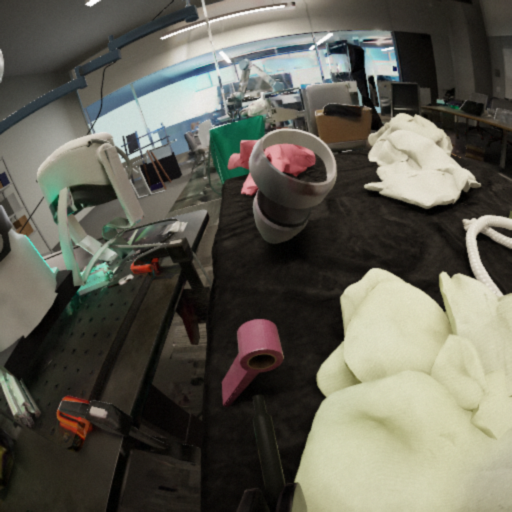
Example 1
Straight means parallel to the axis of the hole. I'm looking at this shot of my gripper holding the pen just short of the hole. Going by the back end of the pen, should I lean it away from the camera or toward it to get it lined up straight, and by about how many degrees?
Toward the camera, 12°
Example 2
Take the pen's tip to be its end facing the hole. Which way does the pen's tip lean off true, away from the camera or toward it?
Toward
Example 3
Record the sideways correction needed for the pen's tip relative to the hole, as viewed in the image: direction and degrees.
Right, 2°
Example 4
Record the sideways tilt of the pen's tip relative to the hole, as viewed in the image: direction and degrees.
Left, 2°
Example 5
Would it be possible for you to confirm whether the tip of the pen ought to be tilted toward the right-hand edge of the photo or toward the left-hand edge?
It ought to be tilted toward the right-hand edge.
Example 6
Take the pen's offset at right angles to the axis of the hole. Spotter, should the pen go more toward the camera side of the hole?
Yes
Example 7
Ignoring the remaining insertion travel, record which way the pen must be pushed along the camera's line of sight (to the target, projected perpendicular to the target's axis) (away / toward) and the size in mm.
Toward, 7.3 mm
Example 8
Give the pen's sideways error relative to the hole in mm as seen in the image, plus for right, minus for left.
-5.0 mm
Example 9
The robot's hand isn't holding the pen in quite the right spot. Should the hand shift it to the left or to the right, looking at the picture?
It should shift it to the right.
